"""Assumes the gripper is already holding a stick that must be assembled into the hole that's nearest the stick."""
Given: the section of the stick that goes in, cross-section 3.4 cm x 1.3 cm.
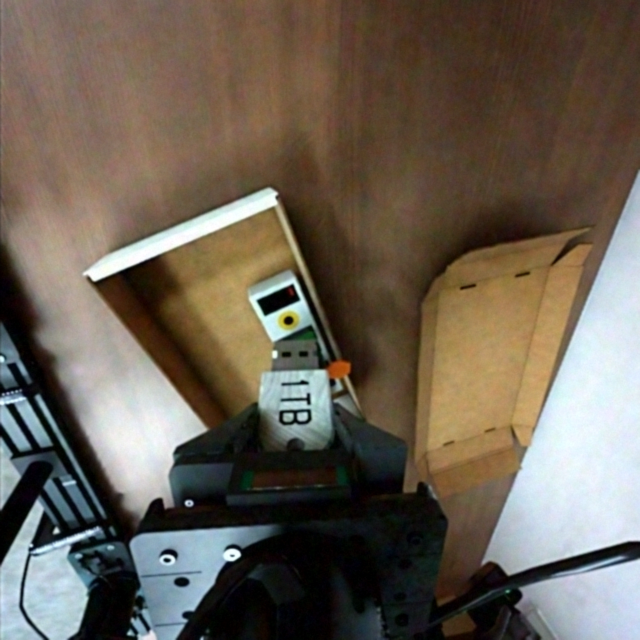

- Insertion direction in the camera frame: [-0.26, -0.44, 0.86]
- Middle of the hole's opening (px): [278, 300]
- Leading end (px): [295, 345]
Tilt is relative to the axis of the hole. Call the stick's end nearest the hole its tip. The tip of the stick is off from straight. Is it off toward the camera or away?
toward
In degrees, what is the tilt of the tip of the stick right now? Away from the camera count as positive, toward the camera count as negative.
-6°
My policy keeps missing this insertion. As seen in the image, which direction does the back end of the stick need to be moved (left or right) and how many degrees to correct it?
Right, 13 degrees
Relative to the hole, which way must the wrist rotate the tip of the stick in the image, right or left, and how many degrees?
Left, 13 degrees
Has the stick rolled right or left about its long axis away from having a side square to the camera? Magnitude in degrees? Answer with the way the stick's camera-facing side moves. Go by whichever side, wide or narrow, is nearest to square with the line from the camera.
Left, 1 deg
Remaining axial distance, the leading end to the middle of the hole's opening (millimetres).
Hard to tell from this far: probably 65 to 101 mm. A closer look would help.
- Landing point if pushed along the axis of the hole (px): [278, 300]
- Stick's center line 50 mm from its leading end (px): [295, 392]
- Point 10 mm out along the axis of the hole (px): [280, 303]
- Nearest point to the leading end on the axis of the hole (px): [295, 344]
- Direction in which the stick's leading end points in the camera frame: [-0.07, -0.59, 0.80]
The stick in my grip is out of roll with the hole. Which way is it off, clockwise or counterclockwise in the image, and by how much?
Clockwise, by 20°.
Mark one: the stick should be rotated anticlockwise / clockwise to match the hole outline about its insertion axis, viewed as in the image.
anticlockwise
